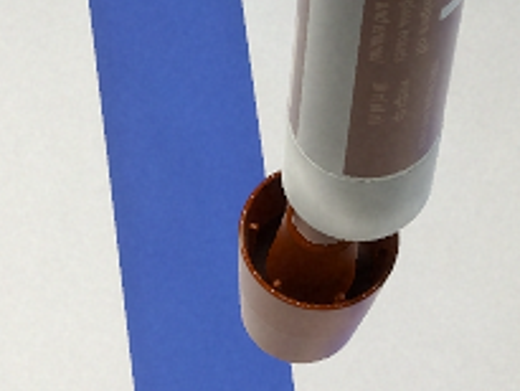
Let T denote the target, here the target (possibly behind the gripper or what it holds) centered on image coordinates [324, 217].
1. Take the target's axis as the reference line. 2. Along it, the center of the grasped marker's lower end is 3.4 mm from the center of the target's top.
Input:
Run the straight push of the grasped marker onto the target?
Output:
Not yet. Tilt the grasped marker's top 3 deg right, pivoting on its lower end. Shift the grasped marker 2.3 mm left and 5.0 mm closer to the camera. Then guide it straight on.

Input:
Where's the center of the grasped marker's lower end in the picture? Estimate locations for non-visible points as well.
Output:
[357, 172]

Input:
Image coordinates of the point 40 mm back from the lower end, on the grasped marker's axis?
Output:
[378, 13]

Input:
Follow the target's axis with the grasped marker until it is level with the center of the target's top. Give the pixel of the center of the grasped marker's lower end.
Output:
[353, 184]
